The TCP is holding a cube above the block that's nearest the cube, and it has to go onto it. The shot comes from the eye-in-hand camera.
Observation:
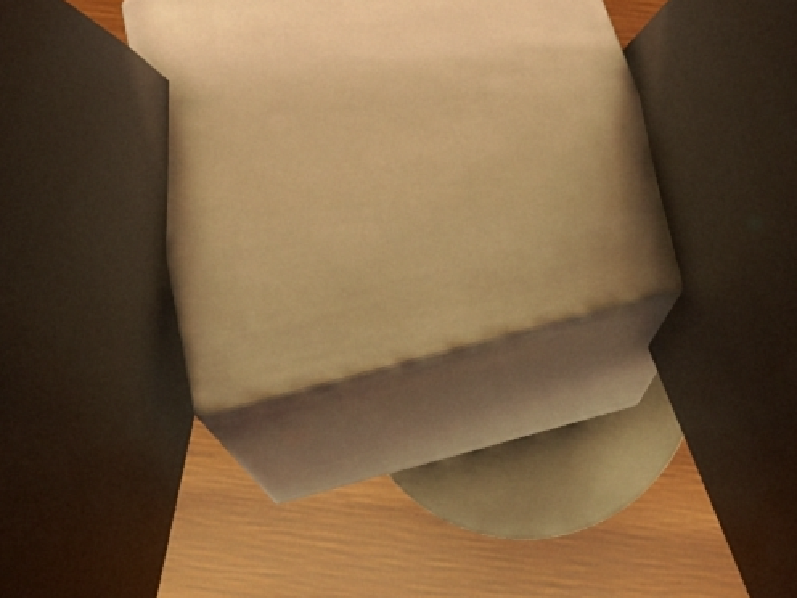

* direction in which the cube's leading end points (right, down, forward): [0.02, 0.40, 0.91]
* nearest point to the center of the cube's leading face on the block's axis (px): (532, 360)
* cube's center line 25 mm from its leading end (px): (403, 155)
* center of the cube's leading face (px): (415, 290)
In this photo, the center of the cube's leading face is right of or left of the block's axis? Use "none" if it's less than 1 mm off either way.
left
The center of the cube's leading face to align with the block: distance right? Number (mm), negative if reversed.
+9.9
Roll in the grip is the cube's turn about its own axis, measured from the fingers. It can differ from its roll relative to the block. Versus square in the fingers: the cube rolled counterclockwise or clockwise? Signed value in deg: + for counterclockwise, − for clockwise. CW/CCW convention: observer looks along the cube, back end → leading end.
+10
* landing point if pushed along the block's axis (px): (414, 292)
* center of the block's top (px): (525, 358)
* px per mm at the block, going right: 11.2
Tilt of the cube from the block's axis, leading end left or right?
right
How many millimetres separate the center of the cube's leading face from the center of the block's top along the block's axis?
Can't tell exactly from nearly end-on: about 0 to 10 mm. A side view would settle it.
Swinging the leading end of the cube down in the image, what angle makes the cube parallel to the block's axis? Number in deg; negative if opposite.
-18
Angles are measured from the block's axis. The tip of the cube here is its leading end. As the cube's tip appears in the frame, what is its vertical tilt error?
Tip tilted down
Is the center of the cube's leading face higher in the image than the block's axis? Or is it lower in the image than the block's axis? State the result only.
higher
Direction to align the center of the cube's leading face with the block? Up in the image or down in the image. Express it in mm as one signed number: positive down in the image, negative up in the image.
+5.8
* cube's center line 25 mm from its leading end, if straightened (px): (419, 274)
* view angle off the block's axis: 7 degrees
